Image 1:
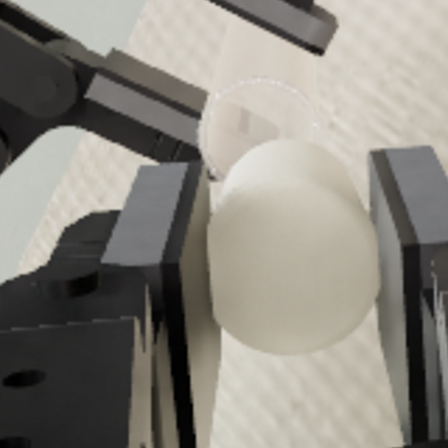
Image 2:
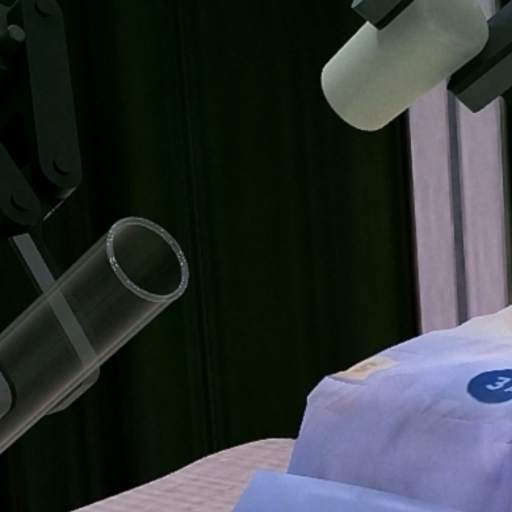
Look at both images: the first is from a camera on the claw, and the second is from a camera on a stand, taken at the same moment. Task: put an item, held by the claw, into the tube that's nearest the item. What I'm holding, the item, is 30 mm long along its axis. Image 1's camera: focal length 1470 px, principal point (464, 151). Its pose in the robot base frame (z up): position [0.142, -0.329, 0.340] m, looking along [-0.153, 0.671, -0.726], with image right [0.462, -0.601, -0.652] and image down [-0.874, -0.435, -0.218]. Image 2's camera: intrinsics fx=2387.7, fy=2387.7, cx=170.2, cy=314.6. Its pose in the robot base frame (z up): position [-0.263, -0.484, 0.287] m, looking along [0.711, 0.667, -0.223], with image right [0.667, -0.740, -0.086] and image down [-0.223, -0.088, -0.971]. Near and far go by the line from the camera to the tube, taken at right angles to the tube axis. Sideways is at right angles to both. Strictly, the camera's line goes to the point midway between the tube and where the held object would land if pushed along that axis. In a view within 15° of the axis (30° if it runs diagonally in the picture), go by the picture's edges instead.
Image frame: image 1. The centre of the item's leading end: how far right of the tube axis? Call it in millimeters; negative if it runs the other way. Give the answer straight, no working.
+4.9
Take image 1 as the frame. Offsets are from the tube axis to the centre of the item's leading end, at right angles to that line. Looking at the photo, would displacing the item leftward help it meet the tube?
Yes
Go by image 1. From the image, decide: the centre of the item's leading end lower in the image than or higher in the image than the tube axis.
higher
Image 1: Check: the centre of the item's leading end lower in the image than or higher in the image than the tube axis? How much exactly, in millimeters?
higher, 5.7 mm
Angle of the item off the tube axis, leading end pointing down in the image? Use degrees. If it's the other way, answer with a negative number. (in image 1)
+1
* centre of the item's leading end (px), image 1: (288, 201)
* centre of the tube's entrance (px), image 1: (260, 138)
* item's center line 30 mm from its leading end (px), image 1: (291, 271)
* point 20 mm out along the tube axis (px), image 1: (257, 167)
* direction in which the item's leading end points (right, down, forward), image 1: [-0.12, -0.21, 0.97]
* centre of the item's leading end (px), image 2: (351, 97)
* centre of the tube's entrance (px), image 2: (149, 258)
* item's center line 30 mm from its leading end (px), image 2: (452, 8)
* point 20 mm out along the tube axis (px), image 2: (203, 208)
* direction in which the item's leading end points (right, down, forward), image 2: [-0.57, 0.50, 0.66]
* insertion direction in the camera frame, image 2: [-0.55, 0.49, 0.67]
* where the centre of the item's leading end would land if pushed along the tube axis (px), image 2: (176, 257)
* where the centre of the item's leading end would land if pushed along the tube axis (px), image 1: (290, 103)
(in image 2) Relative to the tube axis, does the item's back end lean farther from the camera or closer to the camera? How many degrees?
farther, 1°
